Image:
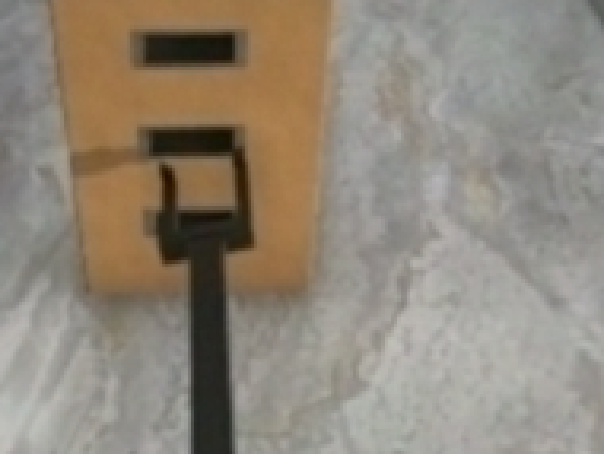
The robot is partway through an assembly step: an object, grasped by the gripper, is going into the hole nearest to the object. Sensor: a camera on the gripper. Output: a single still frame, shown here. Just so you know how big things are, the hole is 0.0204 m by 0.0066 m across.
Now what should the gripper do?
Roll the object 11° clockwise, as seen from its tail end. Move the object 2.7 mm to the left. Then slide it straight in.

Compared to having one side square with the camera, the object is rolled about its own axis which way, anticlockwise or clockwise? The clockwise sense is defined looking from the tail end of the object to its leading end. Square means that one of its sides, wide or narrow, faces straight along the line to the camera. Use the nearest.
Anticlockwise

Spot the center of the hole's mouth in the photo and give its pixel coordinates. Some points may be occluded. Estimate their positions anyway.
(191, 142)

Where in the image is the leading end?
(204, 165)

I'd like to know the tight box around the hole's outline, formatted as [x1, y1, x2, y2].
[147, 127, 235, 156]

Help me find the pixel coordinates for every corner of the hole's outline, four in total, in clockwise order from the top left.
(147, 128), (235, 127), (234, 154), (149, 156)

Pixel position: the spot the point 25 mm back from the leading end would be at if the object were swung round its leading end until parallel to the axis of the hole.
(206, 225)

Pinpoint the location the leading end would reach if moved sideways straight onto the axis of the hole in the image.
(192, 166)

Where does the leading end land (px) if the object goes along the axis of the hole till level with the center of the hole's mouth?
(203, 141)
